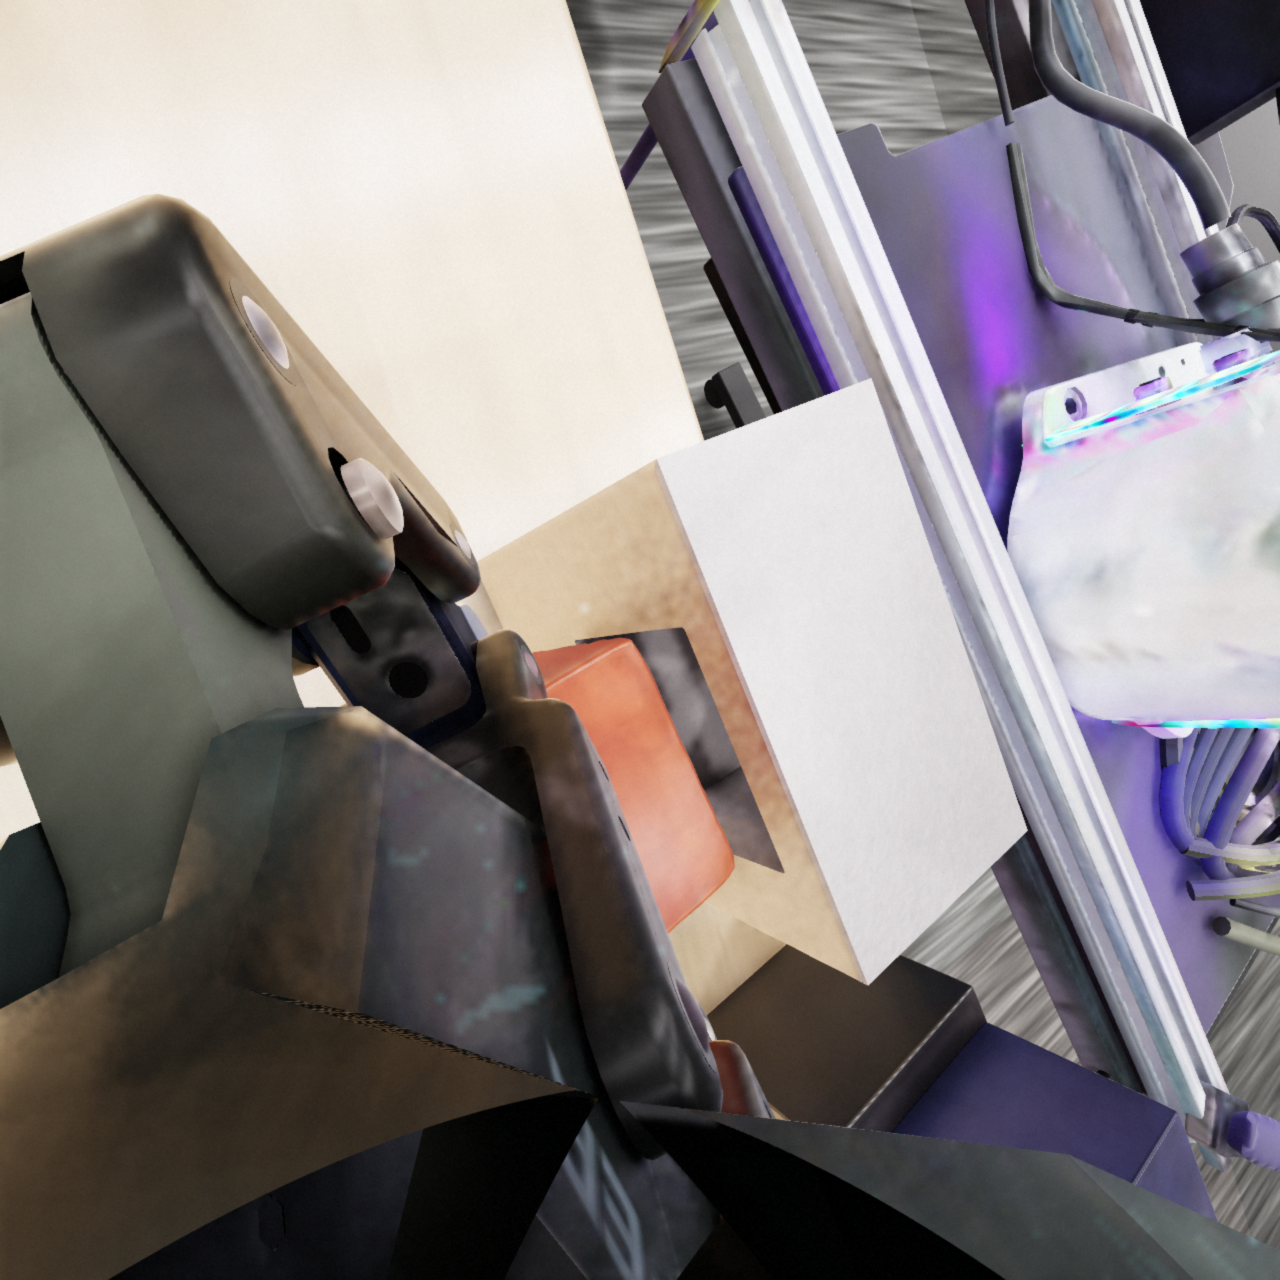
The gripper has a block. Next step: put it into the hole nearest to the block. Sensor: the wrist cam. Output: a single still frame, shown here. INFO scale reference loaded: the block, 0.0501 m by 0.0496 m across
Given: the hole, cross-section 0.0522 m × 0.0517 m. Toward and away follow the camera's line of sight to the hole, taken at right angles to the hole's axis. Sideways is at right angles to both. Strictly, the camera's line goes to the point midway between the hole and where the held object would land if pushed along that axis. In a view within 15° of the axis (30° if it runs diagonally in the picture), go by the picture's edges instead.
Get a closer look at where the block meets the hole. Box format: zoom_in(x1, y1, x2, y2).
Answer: zoom_in(450, 480, 1000, 1030)
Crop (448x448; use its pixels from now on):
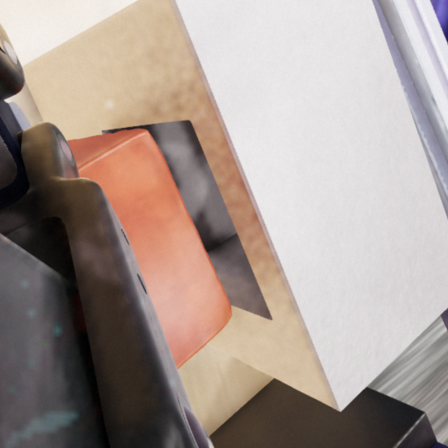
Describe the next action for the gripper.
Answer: Swing the block's back end 3° toward the top of the picture and 4° further from the camera, pivoting on its leading end. Shift the block 3.9 mm toward the bottom of the picture. Then guide it straight in.
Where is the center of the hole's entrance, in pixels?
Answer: (176, 214)
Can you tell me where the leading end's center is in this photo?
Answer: (140, 218)
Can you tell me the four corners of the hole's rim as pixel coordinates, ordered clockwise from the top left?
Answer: (100, 130), (190, 118), (273, 321), (166, 281)
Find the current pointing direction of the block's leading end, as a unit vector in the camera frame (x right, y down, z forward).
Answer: [0.74, -0.43, 0.51]
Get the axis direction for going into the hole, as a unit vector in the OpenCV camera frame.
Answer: [0.80, -0.41, 0.45]
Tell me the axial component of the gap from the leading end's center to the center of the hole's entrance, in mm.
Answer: 9.4
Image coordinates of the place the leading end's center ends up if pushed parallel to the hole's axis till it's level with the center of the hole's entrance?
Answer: (168, 202)
